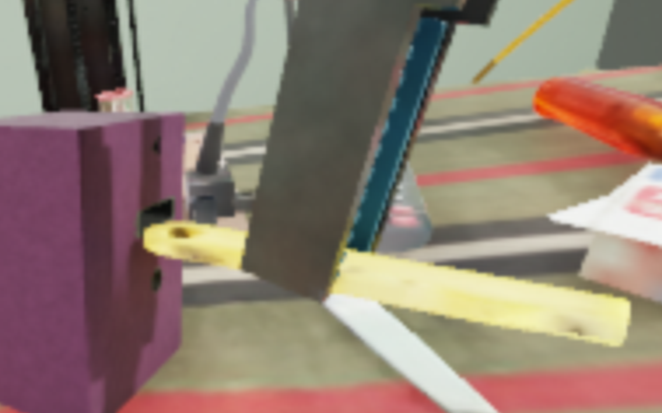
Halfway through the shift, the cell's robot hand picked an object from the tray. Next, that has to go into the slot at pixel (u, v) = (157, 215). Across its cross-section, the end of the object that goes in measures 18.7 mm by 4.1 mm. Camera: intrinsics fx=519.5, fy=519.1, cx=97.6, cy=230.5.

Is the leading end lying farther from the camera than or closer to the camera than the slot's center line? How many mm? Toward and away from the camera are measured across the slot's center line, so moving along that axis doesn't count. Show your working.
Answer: Leading end at (149, 232), slot at (157, 215)
Gap along the axis ≈ 1.4 mm
Pushed straight in, it lands at (144, 231)
Its miss has a component of 10.0 px closer to the camera
Scale that way ≈ 1.65 px/mm
Offset = 10.0 / 1.65 = 6.1 mm
Answer: Closer, 6.1 mm
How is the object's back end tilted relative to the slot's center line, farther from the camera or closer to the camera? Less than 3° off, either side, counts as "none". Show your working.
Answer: If it were straight, the object would be seen about 64° from end-on
It's seen about 57° from end-on
Its back end leans 64 - 57 = 7° closer to the camera, so its leading end points farther from the camera
Answer: Closer
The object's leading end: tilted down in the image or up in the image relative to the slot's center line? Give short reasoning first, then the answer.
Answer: Leading end at (149, 232)
50 mm back along its center line: (356, 272)
If it were straight, that would be at (363, 263)
The difference has a component of 9.5 px down in the image
At about 4.88 px/mm, that's 9.5 / 4.88 = 1.9 mm
Its back end leans asin(1.9 / 50) = 2° that way, so its leading end points up in the image
Answer: Up
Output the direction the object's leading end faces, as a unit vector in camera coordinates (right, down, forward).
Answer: [-0.77, -0.16, 0.62]
